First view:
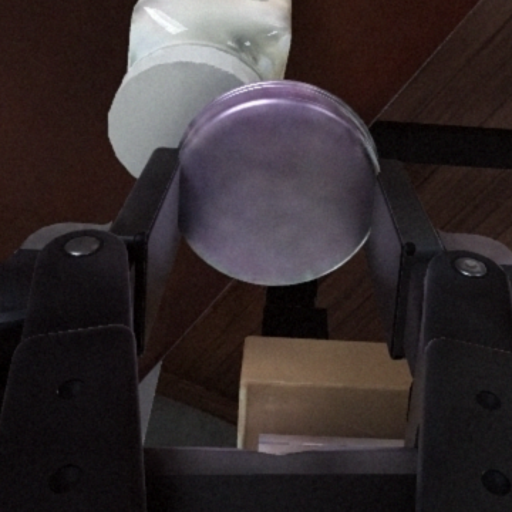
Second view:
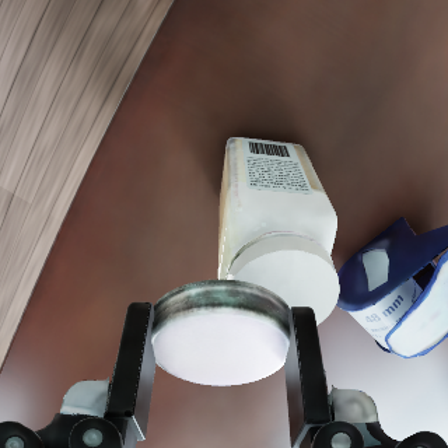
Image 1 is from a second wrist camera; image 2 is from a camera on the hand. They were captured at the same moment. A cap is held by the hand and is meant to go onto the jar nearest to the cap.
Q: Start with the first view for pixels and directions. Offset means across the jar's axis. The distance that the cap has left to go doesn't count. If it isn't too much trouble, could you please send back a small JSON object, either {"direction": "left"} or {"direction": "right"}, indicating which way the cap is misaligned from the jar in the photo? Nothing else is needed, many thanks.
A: {"direction": "right"}
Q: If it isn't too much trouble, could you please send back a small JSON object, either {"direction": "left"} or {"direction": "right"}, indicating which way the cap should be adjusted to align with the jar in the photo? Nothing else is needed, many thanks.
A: {"direction": "left"}
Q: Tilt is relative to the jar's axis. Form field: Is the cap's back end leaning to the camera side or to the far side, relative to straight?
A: The back end leans 11.0° to the camera side.
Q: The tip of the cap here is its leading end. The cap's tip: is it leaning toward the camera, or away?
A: away
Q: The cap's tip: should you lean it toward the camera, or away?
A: toward
